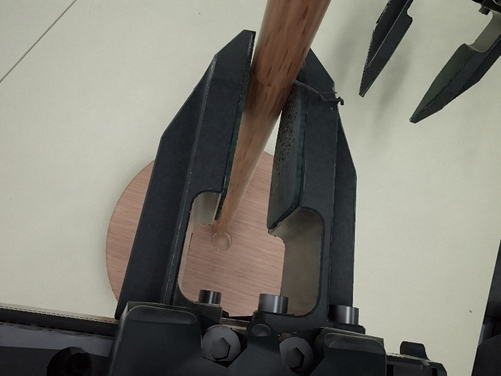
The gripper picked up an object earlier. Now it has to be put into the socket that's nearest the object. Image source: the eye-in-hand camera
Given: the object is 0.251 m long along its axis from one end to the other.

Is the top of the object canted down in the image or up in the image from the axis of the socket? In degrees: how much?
Up, 4.5°
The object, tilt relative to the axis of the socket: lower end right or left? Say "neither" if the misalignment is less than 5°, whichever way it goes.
neither
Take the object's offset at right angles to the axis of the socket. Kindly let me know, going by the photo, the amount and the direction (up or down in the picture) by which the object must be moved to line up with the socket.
Down, 9.6 mm
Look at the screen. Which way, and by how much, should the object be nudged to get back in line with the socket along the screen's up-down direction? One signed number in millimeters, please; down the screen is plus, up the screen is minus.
+9.6 mm
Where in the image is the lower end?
[220, 225]
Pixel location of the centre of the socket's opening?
[221, 240]
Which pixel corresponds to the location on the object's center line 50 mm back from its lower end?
[228, 200]
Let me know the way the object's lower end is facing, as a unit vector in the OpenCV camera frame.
[-0.17, 0.36, 0.92]
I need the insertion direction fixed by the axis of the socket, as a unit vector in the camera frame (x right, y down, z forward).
[-0.15, 0.29, 0.95]
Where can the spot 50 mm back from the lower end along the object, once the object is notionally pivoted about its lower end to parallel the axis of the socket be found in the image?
[226, 207]
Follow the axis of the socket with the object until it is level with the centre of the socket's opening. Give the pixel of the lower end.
[220, 225]
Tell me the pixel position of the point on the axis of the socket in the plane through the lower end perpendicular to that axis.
[221, 240]
